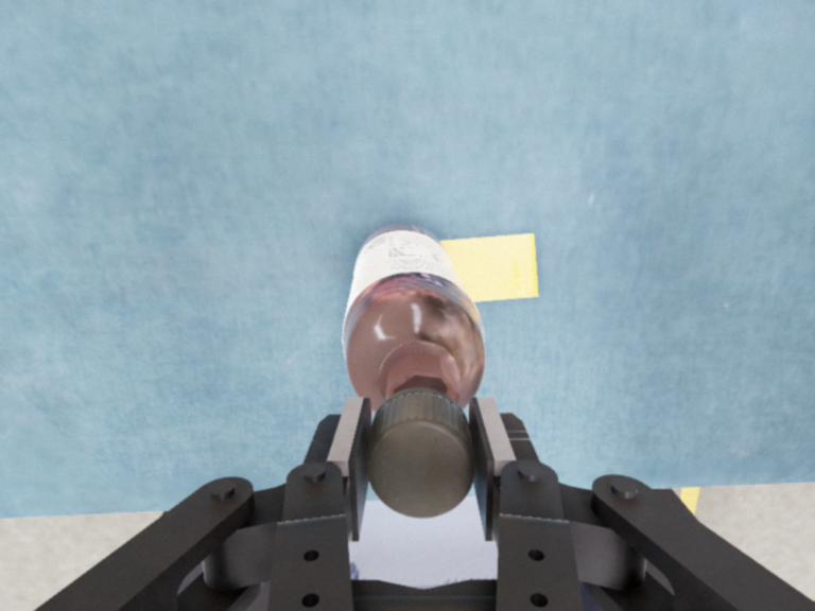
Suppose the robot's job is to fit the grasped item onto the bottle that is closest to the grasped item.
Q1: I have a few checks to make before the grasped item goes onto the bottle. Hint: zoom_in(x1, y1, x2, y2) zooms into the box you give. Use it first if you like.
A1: zoom_in(350, 330, 530, 510)
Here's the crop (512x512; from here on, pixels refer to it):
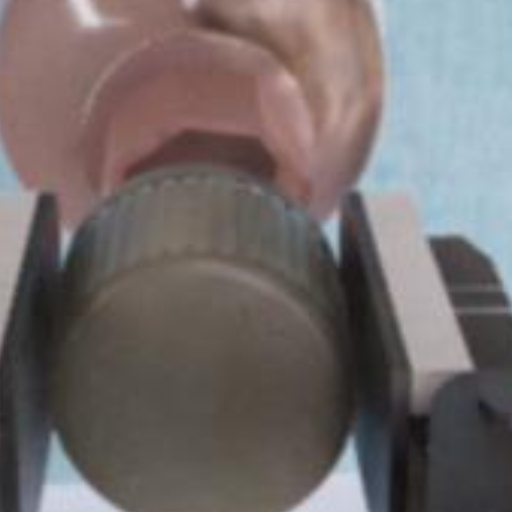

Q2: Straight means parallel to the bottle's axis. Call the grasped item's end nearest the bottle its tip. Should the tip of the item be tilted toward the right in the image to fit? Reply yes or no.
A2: no

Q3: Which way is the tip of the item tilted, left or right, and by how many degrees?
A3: Right, 4 degrees

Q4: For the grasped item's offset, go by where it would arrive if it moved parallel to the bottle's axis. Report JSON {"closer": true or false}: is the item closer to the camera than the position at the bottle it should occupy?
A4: {"closer": true}

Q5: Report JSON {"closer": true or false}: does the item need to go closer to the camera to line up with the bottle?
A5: {"closer": false}

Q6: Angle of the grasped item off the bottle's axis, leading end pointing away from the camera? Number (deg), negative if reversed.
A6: 2

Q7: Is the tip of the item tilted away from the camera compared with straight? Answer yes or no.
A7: yes

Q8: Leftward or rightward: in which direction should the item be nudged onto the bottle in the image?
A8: Rightward

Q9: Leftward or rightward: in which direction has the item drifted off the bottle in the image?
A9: Leftward
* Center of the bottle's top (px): (207,212)
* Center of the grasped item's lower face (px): (201,297)
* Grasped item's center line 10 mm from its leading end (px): (201,348)
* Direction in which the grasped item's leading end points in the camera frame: [0.02, -0.26, 0.96]
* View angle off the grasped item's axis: 29 deg
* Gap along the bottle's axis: 19.7 mm
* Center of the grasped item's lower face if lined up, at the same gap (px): (222,300)
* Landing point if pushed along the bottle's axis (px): (188,209)
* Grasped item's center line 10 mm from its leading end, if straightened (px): (208,350)
